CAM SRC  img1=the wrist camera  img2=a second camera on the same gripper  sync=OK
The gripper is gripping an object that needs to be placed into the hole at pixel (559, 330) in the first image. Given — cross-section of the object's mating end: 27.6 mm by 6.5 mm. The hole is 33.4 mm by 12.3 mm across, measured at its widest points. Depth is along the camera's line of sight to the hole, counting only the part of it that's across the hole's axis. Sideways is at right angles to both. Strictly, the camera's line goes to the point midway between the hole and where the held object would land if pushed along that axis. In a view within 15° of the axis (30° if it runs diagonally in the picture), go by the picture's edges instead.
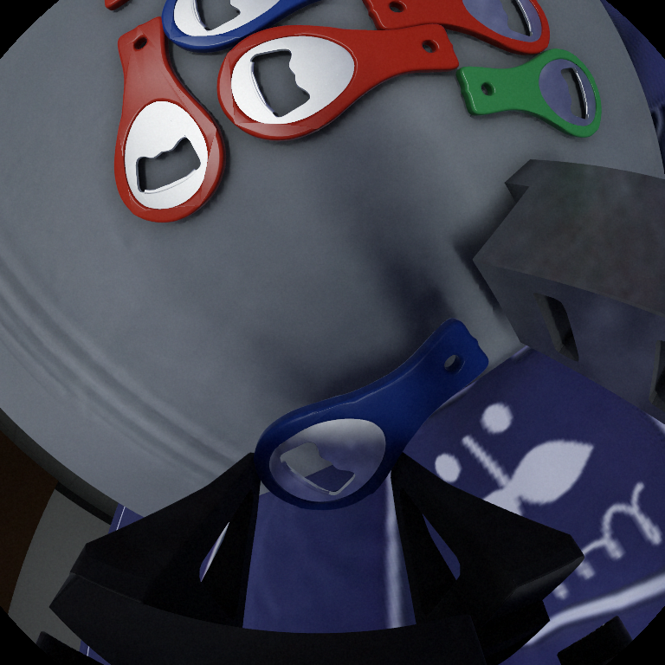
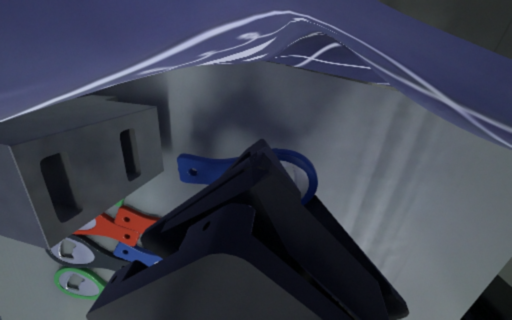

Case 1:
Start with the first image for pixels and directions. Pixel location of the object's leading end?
(474, 338)
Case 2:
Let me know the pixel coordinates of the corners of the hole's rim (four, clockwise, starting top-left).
(531, 291), (562, 301), (580, 363), (556, 351)
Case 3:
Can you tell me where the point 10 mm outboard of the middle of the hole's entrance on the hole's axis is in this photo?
(543, 353)
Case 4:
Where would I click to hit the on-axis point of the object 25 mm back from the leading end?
(419, 388)
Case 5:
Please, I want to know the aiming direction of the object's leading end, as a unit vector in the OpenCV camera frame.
[0.72, -0.67, -0.17]
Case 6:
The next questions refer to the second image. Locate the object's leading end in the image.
(178, 167)
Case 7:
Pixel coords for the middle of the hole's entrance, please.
(131, 155)
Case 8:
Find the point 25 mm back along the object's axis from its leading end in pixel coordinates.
(213, 172)
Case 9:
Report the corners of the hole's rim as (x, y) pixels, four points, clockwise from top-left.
(118, 132), (134, 127), (141, 174), (128, 183)
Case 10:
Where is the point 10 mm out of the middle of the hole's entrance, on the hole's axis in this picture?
(144, 157)
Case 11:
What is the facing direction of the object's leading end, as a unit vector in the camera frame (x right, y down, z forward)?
[-0.99, -0.14, 0.09]
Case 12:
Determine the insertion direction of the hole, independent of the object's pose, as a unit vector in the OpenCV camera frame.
[-0.97, -0.15, 0.21]
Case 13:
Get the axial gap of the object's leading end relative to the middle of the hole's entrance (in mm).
21 mm
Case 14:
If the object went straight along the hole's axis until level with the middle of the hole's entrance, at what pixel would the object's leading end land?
(151, 162)
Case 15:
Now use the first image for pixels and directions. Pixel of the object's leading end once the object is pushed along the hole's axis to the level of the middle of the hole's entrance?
(510, 291)
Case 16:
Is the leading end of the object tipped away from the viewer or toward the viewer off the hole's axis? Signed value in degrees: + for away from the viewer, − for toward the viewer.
-3
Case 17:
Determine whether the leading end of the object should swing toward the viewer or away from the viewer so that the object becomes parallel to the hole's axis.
away
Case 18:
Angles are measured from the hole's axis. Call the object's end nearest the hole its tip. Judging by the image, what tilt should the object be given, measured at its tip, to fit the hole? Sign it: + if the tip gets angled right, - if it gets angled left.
-7°
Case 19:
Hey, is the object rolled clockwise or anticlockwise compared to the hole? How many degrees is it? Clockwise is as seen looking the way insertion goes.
anticlockwise, 11°
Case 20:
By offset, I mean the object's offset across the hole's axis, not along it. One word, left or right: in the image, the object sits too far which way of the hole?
left
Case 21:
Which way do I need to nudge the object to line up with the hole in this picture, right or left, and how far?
Right, 22 mm
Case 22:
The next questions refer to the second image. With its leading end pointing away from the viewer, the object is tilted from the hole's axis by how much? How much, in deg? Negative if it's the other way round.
-7
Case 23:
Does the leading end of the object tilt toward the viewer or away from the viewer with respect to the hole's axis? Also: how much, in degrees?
toward, 7°
